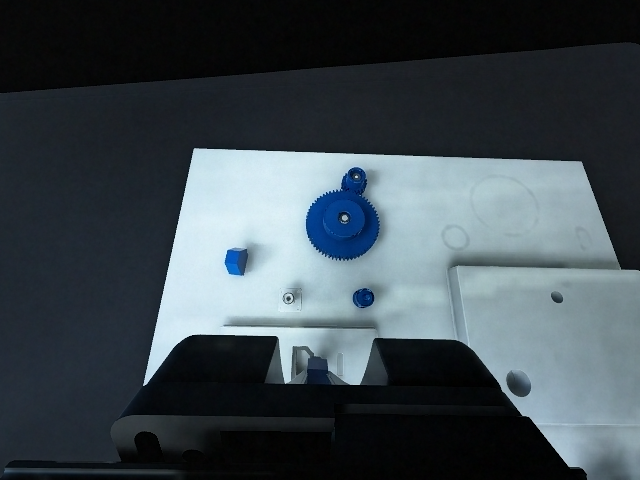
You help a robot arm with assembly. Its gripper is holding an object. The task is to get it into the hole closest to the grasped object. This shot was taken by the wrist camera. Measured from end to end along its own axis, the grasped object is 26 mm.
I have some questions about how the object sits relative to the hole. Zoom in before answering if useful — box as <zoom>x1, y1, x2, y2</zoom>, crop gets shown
<zoom>270, 330, 370, 430</zoom>
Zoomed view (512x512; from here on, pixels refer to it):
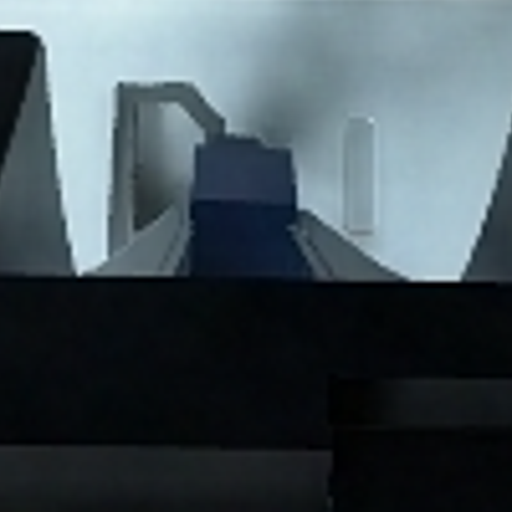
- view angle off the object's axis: 21°
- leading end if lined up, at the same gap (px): (162, 188)
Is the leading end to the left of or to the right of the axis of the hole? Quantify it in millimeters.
right, 10 mm
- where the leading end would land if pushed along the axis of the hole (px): (237, 188)
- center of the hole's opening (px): (165, 175)
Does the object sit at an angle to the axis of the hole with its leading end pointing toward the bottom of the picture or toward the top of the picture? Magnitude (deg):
up, 10°
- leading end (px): (238, 201)
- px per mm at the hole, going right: 7.3
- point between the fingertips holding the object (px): (232, 240)
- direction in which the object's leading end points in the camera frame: [-0.02, 0.12, 0.99]
